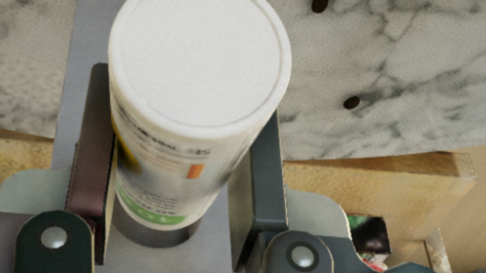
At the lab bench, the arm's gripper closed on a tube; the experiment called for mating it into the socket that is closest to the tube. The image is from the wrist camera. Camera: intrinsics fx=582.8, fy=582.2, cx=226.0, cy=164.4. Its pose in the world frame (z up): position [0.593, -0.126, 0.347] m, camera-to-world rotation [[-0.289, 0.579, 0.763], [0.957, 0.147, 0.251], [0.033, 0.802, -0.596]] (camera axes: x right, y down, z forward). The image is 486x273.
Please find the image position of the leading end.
x=166, y=180
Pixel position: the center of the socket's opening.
x=155, y=204
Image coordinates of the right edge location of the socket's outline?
x=201, y=221
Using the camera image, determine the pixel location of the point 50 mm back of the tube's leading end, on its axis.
x=182, y=121
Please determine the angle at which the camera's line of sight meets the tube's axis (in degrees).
14°
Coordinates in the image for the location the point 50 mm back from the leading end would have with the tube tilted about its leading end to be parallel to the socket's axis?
x=213, y=53
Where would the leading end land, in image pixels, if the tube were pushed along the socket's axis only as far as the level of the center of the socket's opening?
x=156, y=206
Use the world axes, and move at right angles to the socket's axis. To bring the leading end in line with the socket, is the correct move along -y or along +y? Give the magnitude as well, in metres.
-y, 0.0003 m
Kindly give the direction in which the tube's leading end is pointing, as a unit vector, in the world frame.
[0.93, 0.12, -0.36]
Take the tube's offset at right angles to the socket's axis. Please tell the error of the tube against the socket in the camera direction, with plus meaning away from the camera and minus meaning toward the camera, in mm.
-0.6 mm
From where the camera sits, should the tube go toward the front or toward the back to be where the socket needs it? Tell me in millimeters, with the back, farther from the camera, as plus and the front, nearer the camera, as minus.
+0.6 mm
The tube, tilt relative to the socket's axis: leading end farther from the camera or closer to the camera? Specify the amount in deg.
farther, 22°
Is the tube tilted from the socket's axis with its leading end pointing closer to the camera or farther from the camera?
farther
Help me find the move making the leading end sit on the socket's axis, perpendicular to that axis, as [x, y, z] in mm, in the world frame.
[0.0, -0.3, -0.7]
